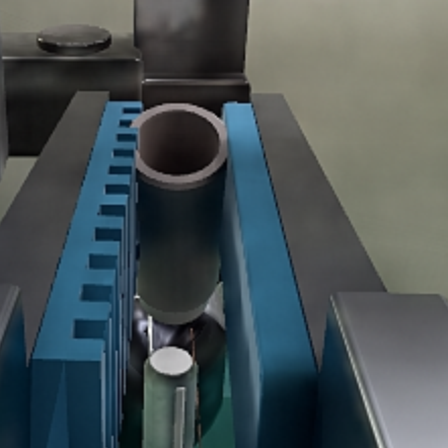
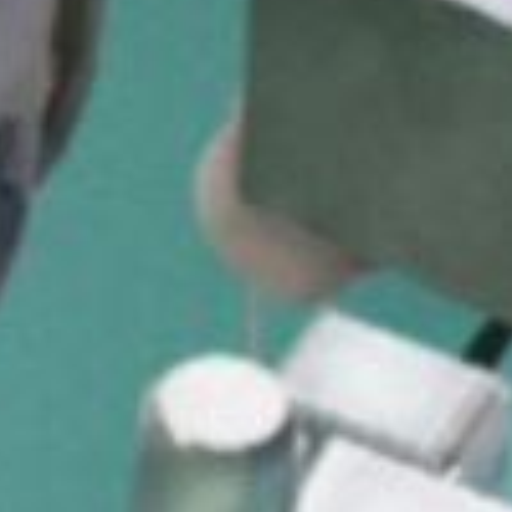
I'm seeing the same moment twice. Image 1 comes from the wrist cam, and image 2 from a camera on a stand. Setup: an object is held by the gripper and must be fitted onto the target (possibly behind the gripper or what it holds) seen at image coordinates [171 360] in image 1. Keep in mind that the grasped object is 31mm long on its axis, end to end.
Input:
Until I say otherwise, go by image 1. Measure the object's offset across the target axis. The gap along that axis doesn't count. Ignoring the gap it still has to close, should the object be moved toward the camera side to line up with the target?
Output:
No
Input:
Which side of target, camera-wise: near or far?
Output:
Near.
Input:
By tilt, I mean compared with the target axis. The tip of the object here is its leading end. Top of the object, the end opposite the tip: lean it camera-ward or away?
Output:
Away
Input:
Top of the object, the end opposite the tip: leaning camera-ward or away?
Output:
Camera-ward
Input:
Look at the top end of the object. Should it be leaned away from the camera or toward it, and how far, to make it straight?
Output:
Away from the camera, 27 degrees
